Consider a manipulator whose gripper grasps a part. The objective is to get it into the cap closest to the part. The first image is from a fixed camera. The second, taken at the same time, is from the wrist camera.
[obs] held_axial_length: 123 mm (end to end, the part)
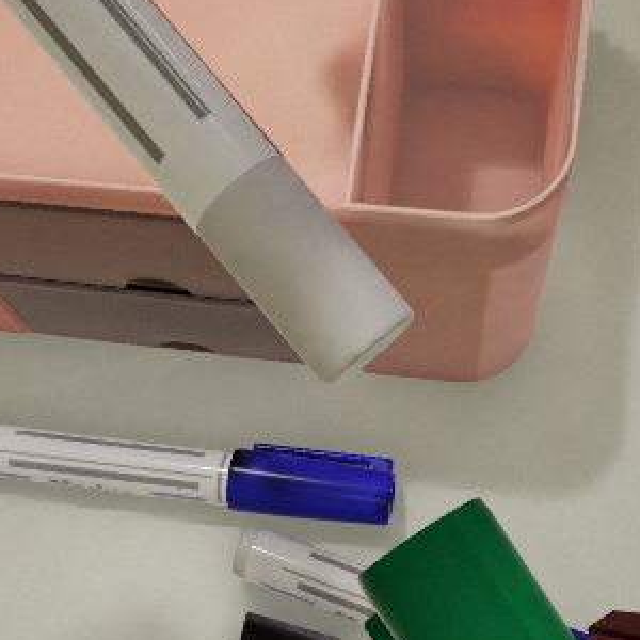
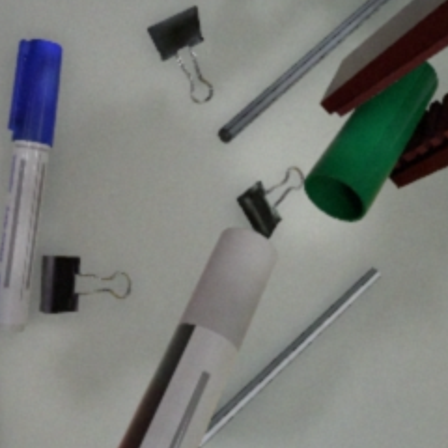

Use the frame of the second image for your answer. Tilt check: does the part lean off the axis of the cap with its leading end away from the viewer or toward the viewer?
Away
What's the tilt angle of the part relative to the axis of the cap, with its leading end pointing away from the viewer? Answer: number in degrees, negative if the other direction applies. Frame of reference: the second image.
2
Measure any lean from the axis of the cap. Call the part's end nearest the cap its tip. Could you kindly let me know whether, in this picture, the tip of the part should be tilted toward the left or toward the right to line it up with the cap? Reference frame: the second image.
The tip should be tilted toward the right.
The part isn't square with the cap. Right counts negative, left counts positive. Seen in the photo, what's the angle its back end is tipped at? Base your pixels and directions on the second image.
-9°
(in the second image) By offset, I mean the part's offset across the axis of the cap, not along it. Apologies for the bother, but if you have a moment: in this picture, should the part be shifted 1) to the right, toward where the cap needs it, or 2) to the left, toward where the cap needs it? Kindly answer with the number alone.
1
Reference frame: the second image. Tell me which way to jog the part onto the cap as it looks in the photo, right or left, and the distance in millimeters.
Right, 9.9 millimeters
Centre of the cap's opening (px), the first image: [418, 539]
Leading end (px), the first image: [372, 353]
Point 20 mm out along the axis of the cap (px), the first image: [316, 388]
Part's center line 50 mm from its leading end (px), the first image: [100, 29]
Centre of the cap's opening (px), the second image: [334, 198]
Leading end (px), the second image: [250, 243]
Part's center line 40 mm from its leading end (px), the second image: [173, 415]
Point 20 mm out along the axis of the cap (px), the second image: [291, 264]
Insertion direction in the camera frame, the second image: [0.52, -0.74, 0.43]
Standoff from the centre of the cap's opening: 21.2 mm
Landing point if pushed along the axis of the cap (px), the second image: [297, 174]
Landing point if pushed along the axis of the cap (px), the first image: [477, 505]
